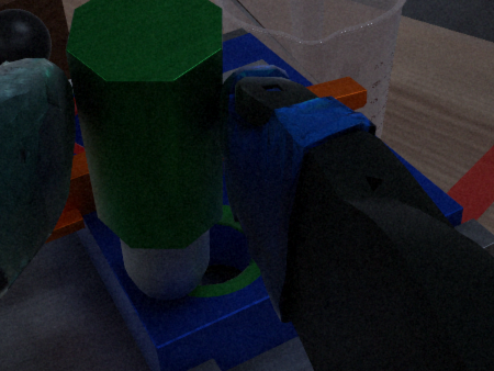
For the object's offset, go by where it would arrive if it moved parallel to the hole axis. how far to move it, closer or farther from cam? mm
farther, 6 mm
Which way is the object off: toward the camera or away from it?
Toward the camera, 6 mm.
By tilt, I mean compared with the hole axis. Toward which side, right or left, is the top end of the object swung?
right
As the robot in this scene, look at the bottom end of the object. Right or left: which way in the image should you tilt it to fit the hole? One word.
right
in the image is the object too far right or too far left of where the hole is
too far left
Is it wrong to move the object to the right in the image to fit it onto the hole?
No
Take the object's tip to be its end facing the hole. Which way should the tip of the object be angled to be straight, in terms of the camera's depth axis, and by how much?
Toward the camera, 11°
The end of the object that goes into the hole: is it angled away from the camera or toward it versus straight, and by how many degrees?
Away from the camera, 11°
